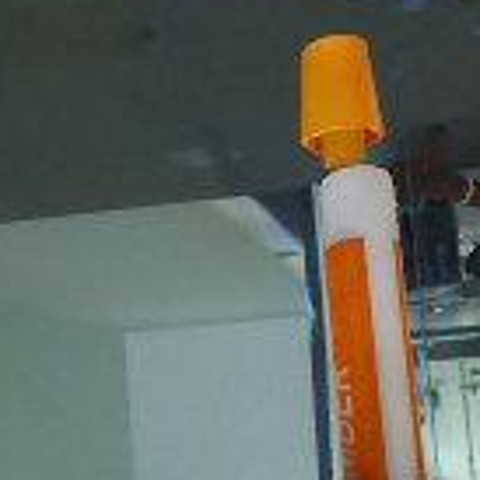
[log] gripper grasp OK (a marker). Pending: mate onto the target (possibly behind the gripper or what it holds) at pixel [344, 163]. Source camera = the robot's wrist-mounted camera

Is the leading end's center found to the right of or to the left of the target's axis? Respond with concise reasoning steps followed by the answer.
Leading end at [355, 182], target at [344, 163]
Gap along the axis ≈ 5.0 mm
Pushed straight on, it lands at [353, 162]
Its miss has a component of 9.0 px right
Scale that way ≈ 4.22 px/mm
Offset = 9.0 / 4.22 = 2.1 mm
Answer: Right
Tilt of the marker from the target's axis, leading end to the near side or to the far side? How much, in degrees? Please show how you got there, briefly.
If it were straight, the marker would be seen about 75° from end-on
It's seen about 63° from end-on
Its rear end leans 75 - 63 = 12° to the near side, so its leading end points to the far side
Answer: 12 deg to the far side
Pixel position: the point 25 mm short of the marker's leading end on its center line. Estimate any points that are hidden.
[365, 280]
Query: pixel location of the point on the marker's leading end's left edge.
[320, 187]
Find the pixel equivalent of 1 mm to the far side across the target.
1.2
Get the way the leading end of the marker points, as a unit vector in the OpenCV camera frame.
[-0.05, -0.96, 0.28]
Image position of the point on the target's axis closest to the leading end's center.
[346, 184]
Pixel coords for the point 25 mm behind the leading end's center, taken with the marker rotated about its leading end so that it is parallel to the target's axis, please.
[365, 286]
